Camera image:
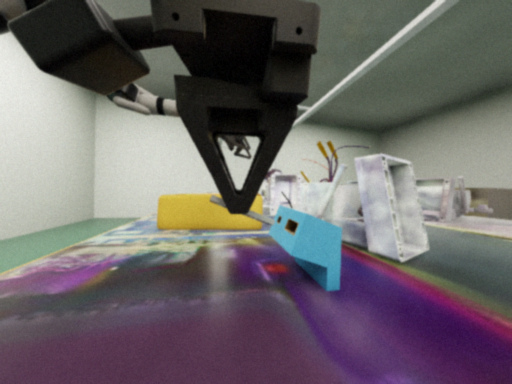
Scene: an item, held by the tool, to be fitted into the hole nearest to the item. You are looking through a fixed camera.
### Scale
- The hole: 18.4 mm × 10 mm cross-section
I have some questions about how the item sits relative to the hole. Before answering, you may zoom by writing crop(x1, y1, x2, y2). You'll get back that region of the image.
crop(230, 170, 330, 270)
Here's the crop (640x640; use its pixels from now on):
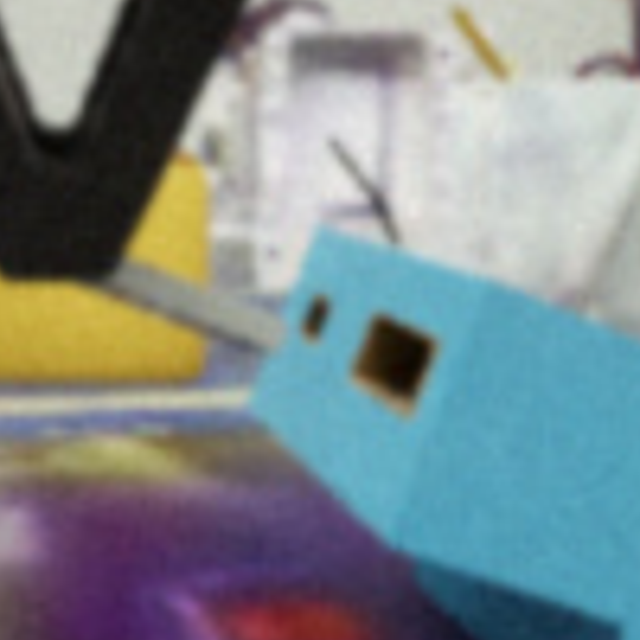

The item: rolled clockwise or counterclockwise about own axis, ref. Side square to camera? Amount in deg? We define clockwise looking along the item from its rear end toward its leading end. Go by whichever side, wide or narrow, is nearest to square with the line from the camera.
Hard to tell from this view: probably between 15° clockwise and 16° counterclockwise. I'd look again from closer, or from another side.

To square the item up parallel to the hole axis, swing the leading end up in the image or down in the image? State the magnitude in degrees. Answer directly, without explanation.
Up, 1°

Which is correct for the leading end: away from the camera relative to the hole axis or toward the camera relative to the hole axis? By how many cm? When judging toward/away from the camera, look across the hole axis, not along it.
Away, 0.2 cm

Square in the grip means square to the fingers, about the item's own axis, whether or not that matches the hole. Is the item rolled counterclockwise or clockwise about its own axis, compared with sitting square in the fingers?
Counterclockwise

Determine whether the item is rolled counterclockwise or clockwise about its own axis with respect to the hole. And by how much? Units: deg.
Can't tell exactly from this view: somewhere between 1° clockwise and 30° counterclockwise. I'd look again from closer, or from another side.
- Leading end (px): (265, 337)
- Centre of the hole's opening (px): (391, 361)
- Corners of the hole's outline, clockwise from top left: (376, 314), (436, 342), (408, 415), (351, 378)
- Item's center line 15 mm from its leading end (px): (165, 296)
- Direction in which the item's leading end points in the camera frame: [0.90, 0.39, 0.20]
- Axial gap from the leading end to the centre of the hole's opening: 1.8 cm
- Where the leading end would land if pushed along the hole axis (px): (378, 379)
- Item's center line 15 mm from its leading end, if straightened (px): (165, 299)
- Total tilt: 1°
